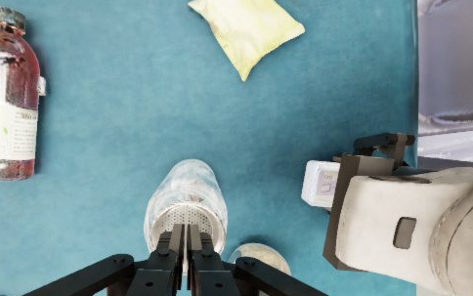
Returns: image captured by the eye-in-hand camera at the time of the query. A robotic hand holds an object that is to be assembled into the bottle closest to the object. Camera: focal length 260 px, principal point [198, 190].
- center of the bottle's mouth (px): [185, 230]
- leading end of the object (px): [185, 231]
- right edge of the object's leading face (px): [216, 234]
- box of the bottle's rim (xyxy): [147, 194, 222, 264]
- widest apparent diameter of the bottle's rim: 75 px
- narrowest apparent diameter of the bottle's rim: 70 px
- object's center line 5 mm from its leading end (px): [186, 234]
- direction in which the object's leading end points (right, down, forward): [-0.10, -0.19, 0.98]
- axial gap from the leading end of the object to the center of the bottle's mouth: 4.5 mm
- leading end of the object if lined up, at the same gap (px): [184, 233]
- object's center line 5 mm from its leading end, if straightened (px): [185, 234]
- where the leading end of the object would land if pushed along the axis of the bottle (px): [186, 229]

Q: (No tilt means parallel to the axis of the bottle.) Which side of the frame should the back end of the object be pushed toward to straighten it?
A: Left

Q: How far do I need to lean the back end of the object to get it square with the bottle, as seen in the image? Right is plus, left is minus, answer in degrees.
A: -5°

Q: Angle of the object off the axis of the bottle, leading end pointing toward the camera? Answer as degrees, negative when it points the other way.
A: -2

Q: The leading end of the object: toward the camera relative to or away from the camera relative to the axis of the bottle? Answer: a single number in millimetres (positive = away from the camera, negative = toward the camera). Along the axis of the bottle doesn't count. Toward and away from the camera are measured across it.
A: -1.0
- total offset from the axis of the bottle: 1.2 mm
